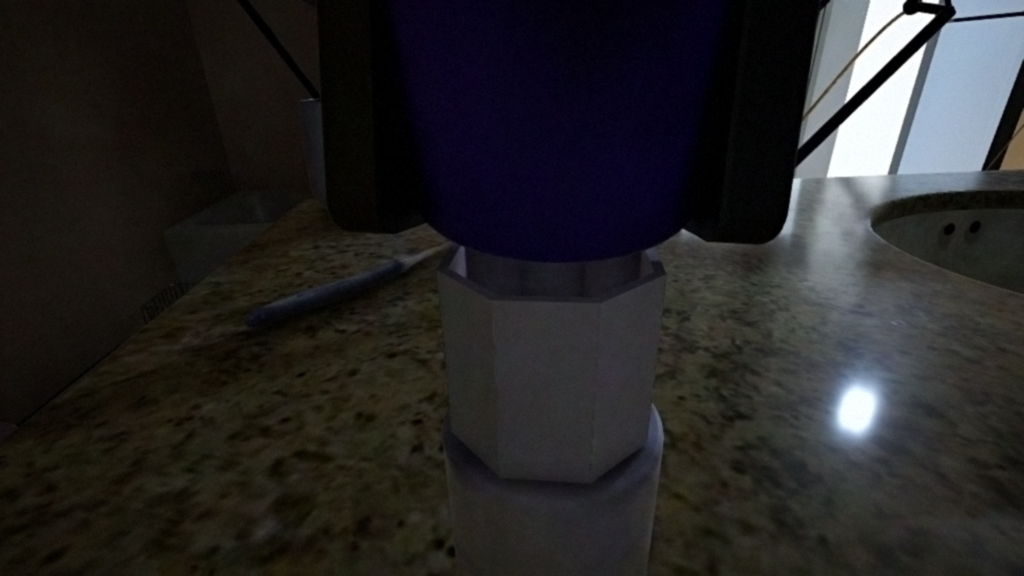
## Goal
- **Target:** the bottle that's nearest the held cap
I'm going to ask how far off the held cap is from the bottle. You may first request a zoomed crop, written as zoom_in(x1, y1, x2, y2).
zoom_in(310, 0, 750, 440)
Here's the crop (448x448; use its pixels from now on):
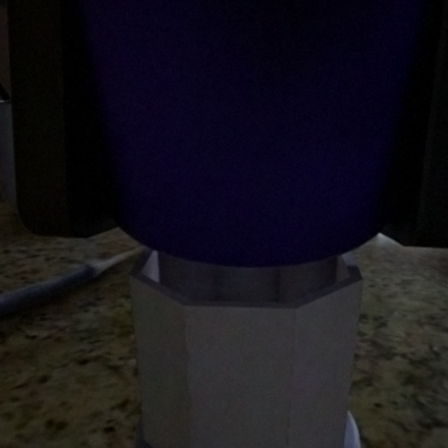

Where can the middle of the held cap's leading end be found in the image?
(247, 204)

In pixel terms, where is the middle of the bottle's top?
(246, 258)

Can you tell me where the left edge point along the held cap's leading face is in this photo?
(113, 201)

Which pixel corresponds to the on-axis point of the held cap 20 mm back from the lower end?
(253, 36)

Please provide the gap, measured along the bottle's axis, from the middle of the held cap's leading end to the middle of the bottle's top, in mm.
7 mm

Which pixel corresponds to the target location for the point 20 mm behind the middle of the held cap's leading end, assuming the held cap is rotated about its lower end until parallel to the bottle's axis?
(249, 34)

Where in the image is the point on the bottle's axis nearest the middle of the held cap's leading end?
(246, 207)

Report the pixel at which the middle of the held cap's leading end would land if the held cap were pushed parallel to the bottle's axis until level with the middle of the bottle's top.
(246, 254)

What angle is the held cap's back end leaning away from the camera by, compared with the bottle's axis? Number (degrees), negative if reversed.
-10

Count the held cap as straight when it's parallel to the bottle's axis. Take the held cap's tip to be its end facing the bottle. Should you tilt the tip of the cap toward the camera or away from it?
toward

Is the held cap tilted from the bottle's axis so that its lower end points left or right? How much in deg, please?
left, 1°

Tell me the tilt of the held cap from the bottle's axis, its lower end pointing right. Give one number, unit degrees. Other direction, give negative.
-1

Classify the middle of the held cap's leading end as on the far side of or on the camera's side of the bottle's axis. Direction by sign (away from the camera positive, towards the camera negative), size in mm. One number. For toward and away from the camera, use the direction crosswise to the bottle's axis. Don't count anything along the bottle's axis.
+2
